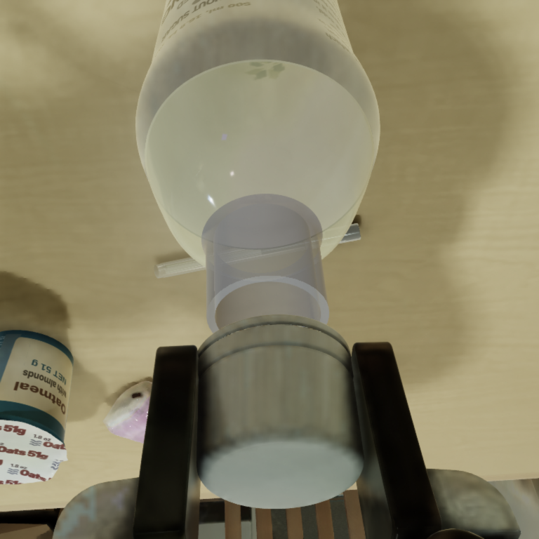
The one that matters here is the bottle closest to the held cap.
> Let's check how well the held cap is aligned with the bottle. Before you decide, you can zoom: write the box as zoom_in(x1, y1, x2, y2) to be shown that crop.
zoom_in(90, 249, 380, 539)
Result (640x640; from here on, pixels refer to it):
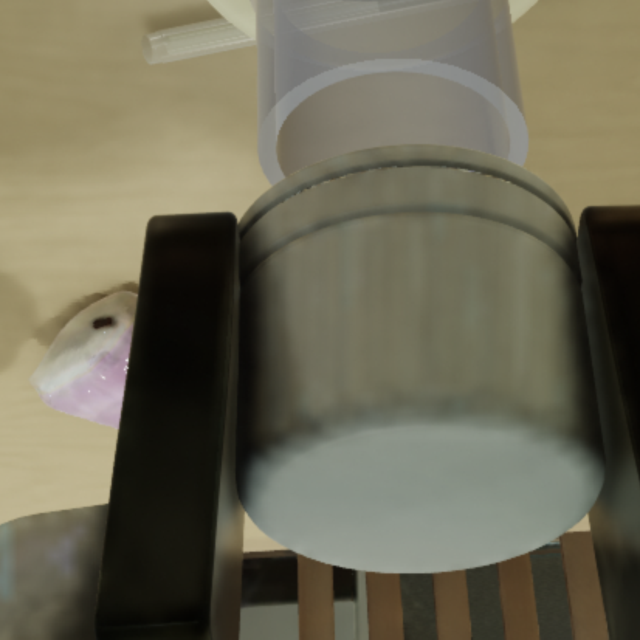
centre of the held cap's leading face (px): (402, 249)
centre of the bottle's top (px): (394, 151)
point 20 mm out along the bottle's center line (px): (405, 346)
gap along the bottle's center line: 0.7 cm
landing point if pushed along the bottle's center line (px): (399, 192)

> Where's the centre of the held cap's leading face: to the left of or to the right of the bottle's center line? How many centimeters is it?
0.0 cm

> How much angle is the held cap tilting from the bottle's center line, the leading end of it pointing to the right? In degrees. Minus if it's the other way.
0.2
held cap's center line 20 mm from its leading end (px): (413, 455)

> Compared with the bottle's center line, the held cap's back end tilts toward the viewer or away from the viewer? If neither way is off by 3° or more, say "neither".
neither

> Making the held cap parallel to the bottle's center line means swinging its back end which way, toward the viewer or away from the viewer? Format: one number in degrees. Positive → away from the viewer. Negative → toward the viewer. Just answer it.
0.7

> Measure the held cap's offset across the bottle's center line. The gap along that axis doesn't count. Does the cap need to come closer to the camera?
Yes.
